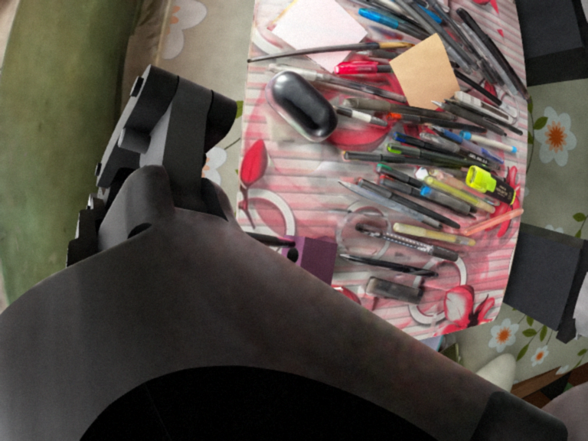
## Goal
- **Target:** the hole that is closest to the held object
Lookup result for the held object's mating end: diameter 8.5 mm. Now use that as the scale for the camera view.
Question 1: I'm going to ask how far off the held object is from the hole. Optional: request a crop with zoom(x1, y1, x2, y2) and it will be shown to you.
zoom(230, 190, 330, 290)
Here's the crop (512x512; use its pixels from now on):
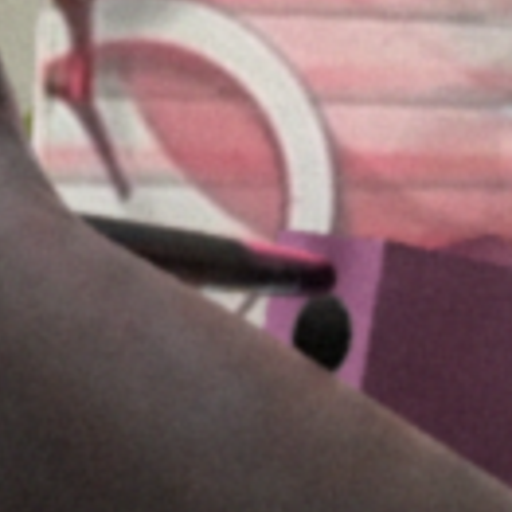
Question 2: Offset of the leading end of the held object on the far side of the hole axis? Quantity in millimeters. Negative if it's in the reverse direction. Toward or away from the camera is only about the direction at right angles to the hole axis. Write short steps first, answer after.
Leading end at (325, 278), hole at (321, 336)
Gap along the axis ≈ 0.5 mm
Pushed straight in, it lands at (327, 278)
Its miss has a component of 4.0 px farther from the camera
Scale that way ≈ 4.22 px/mm
Offset = 4.0 / 4.22 = 0.9 mm
Final answer: 0.9
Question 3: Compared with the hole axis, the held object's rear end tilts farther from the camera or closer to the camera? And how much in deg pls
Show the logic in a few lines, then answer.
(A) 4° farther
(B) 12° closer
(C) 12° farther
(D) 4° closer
Leading end at (325, 278)
30 mm back along its center line: (191, 260)
If it were straight, that would be at (184, 250)
The difference has a component of 8.6 px closer to the camera
At about 4.13 px/mm, that's 8.6 / 4.13 = 2.1 mm
Its rear end leans asin(2.1 / 30) = 4° that way, so its leading end points farther from the camera
Final answer: D
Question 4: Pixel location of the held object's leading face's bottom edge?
(321, 299)
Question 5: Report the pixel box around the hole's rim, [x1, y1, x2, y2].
[293, 296, 350, 376]
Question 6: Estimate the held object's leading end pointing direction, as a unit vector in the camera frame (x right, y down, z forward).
[0.67, 0.15, 0.73]
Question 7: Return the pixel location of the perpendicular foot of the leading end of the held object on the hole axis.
(319, 336)
